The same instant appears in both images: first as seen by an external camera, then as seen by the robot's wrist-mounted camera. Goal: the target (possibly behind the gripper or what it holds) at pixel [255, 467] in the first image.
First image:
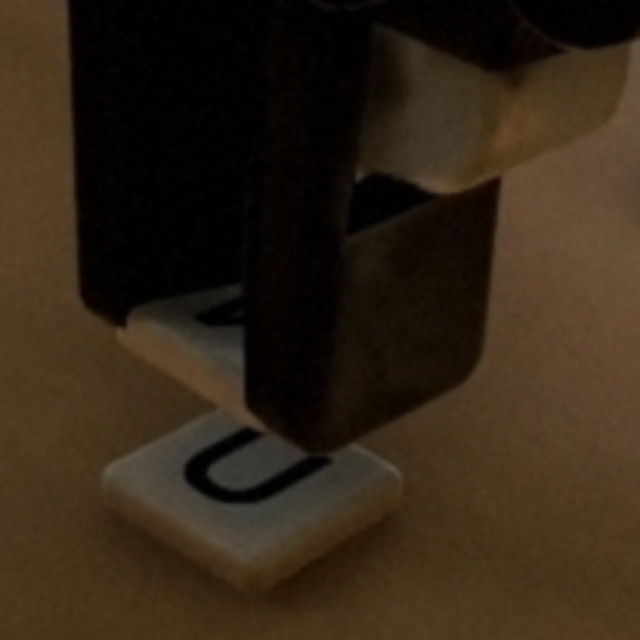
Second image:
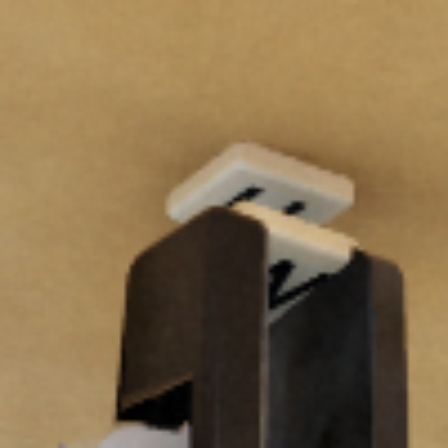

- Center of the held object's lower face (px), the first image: (267, 369)
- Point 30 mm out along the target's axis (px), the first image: (263, 154)
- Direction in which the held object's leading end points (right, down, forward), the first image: [-0.27, 0.88, 0.39]
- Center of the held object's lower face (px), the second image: (258, 255)
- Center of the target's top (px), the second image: (259, 213)
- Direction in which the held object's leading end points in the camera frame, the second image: [-0.09, -0.71, 0.70]
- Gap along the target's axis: 8 mm
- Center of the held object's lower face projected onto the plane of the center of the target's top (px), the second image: (260, 200)
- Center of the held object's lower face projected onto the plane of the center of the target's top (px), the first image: (265, 444)
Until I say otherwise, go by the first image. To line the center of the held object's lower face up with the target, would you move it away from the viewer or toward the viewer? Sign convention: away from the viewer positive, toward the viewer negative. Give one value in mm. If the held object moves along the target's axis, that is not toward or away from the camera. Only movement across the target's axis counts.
-4
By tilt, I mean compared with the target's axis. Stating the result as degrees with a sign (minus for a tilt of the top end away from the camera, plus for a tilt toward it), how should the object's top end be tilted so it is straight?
+7°
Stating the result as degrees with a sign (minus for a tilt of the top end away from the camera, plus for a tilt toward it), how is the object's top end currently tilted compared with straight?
-7°
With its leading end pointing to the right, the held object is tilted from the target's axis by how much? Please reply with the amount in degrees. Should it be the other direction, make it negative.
-9
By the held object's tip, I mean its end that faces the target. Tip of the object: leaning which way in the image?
Left
